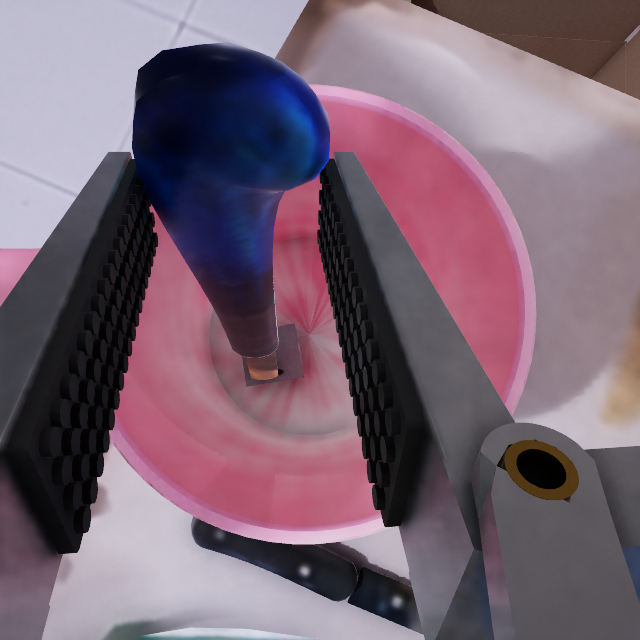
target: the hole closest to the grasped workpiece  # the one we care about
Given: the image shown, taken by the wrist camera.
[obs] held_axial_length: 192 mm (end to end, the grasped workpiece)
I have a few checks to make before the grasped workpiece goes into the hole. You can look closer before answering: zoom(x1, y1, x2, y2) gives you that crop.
zoom(220, 320, 320, 420)
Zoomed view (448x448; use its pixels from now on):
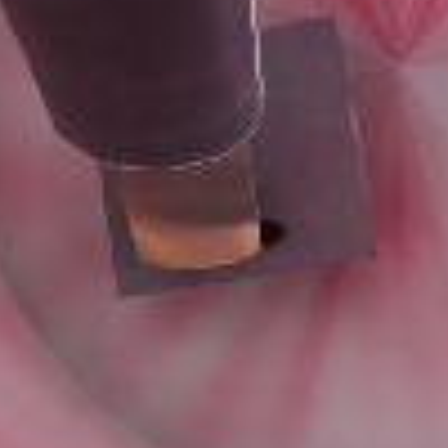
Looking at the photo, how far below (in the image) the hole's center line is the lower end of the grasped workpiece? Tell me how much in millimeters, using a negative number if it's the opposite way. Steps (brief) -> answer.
Leading end at (202, 259), hole at (222, 235)
Gap along the axis ≈ 9.7 mm
Pushed straight in, it lands at (210, 259)
Its miss has a component of 23.8 px down in the image
Scale that way ≈ 8.92 px/mm
Offset = 23.8 / 8.92 = 2.7 mm
Answer: 2.7
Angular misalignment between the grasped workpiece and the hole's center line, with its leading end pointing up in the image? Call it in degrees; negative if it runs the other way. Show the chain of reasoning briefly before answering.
Leading end at (202, 259)
50 mm back along its center line: (170, 114)
If it were straight, that would be at (152, 263)
The difference has a component of 149.6 px up in the image
At about 11.35 px/mm, that's 149.6 / 11.35 = 13.2 mm
Its back end leans asin(13.2 / 50) = 15° that way, so its leading end points down in the image
Answer: -15
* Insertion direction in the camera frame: [-0.01, 0.10, 0.99]
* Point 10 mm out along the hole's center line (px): (215, 235)
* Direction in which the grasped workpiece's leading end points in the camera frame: [-0.04, 0.36, 0.93]
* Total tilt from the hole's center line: 15°
